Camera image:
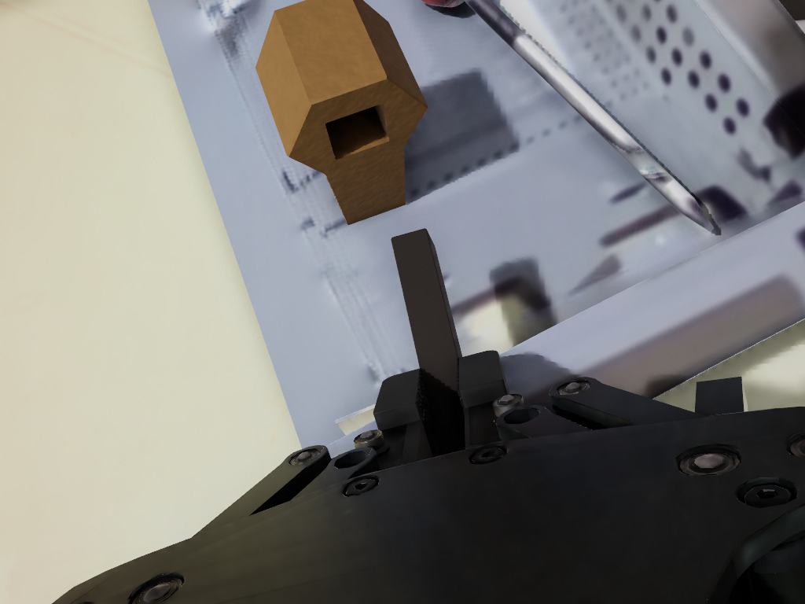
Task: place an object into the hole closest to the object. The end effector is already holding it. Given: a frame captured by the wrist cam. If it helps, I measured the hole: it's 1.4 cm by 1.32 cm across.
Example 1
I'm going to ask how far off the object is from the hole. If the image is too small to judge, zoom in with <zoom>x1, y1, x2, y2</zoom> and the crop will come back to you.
<zoom>190, 30, 560, 400</zoom>
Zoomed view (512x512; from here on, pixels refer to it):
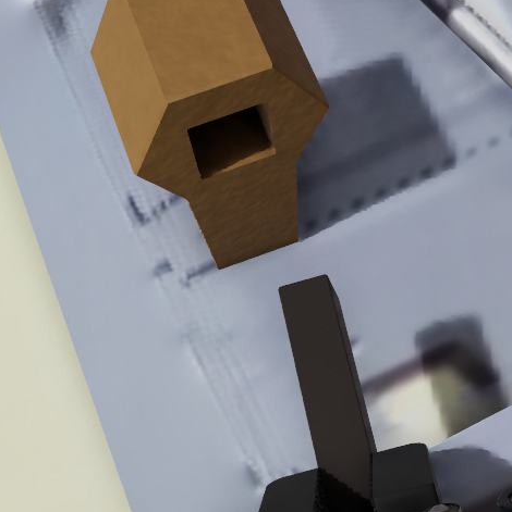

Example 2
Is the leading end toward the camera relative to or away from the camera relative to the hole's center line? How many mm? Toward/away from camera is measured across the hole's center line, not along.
away, 2.5 mm

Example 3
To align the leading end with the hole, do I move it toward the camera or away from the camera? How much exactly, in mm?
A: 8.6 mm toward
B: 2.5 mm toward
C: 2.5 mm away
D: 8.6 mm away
B

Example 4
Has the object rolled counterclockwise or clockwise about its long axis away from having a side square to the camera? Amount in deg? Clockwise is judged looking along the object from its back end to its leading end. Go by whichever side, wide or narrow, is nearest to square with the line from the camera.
counterclockwise, 8°

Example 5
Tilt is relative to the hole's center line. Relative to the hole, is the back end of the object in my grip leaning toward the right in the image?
No

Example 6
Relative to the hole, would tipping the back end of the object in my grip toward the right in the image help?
Yes

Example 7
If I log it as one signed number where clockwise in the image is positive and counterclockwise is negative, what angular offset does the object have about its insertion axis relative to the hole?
-10°

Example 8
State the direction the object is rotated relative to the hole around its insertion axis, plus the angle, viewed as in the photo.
counterclockwise, 10°

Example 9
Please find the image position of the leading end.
(308, 291)

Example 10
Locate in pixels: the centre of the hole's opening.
(233, 142)

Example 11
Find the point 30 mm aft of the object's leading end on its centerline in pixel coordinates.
(349, 477)

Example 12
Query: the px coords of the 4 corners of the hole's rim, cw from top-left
(186, 129), (267, 101), (276, 153), (201, 179)

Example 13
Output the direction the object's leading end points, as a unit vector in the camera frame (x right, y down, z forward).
[-0.19, -0.90, 0.39]

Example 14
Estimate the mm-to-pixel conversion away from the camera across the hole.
3.7

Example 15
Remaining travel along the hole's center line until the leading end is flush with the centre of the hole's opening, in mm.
28.7 mm

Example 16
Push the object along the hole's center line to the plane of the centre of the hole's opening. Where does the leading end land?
(247, 146)

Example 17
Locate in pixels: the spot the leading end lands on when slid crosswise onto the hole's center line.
(294, 289)
